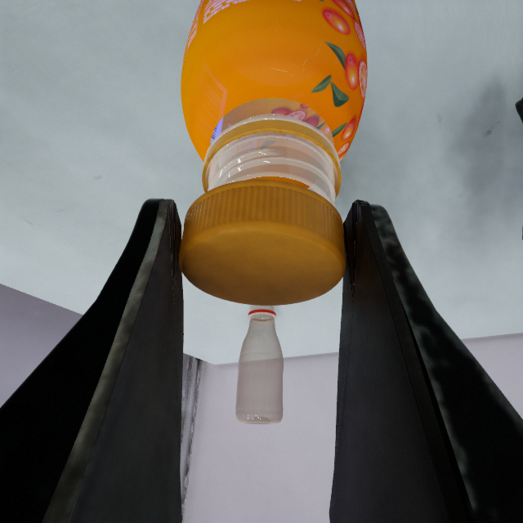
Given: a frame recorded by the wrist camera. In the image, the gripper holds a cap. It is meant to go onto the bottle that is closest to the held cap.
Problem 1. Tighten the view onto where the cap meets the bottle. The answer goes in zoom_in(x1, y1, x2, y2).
zoom_in(100, 60, 390, 350)
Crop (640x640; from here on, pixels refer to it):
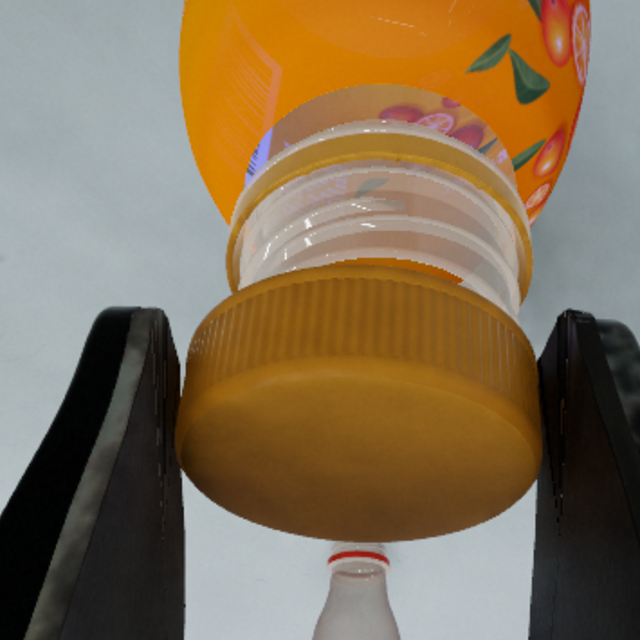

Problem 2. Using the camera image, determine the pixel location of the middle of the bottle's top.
[377, 350]

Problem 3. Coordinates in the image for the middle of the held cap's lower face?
[361, 386]

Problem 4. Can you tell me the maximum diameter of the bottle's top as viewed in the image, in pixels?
272 px

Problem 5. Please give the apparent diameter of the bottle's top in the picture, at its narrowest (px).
173 px

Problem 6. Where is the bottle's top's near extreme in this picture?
[380, 248]

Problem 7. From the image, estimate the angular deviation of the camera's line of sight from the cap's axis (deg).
55 deg

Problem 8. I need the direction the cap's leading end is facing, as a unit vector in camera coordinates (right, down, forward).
[0.04, -0.87, 0.50]

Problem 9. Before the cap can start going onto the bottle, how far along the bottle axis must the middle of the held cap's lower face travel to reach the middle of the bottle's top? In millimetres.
7.1 mm

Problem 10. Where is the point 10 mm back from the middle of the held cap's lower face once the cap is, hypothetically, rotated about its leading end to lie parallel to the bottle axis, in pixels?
[359, 462]

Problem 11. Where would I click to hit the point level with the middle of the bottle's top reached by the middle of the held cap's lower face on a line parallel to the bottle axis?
[362, 338]

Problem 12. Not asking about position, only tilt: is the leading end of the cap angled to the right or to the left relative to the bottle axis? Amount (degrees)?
Right, 1 deg

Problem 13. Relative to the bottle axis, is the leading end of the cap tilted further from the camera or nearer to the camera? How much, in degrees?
Nearer, 1 deg

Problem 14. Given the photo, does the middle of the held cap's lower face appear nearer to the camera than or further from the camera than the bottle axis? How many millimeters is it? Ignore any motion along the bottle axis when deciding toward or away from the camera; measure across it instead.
Nearer, 2.2 mm

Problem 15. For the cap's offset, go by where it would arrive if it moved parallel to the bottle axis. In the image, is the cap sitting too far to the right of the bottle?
No

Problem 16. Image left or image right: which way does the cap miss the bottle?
Image left
